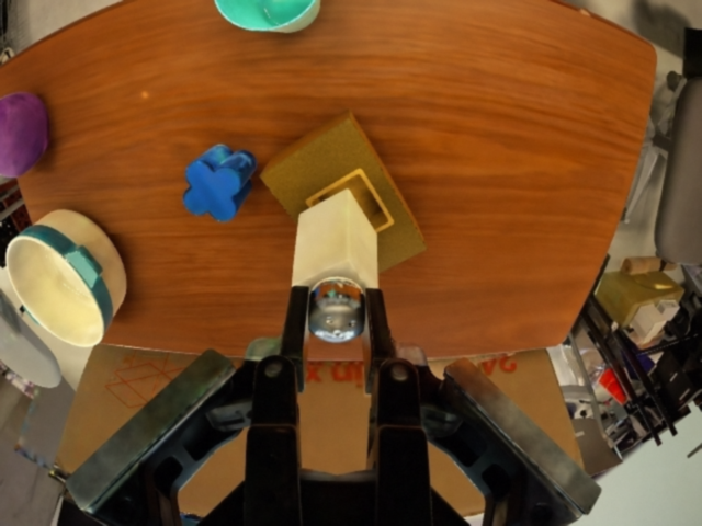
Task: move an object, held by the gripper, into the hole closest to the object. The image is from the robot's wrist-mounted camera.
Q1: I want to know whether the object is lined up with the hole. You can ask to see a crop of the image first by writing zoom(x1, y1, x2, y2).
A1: zoom(180, 90, 450, 360)
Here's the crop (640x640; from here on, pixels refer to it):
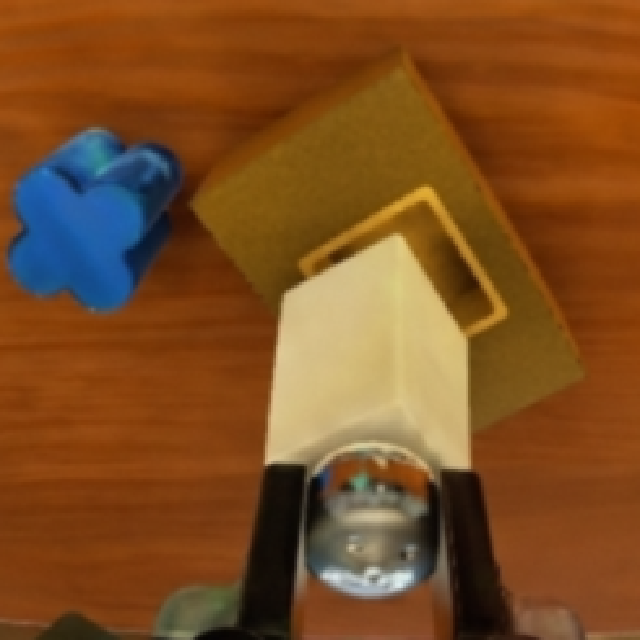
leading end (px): [376, 316]
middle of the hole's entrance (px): [405, 288]
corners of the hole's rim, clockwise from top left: [308, 265], [425, 197], [497, 311], [387, 371]
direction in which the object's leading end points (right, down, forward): [-0.02, -0.61, 0.79]
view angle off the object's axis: 31°
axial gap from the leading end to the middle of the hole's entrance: 1.2 cm
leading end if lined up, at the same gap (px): [406, 309]
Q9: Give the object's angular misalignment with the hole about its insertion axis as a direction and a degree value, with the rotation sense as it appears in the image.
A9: clockwise 2 deg
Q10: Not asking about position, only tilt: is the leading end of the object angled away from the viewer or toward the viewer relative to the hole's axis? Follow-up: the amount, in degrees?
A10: toward, 4°
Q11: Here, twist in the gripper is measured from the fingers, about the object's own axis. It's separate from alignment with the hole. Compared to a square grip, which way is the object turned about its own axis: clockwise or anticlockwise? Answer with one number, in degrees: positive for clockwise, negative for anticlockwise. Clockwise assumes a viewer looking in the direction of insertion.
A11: -34
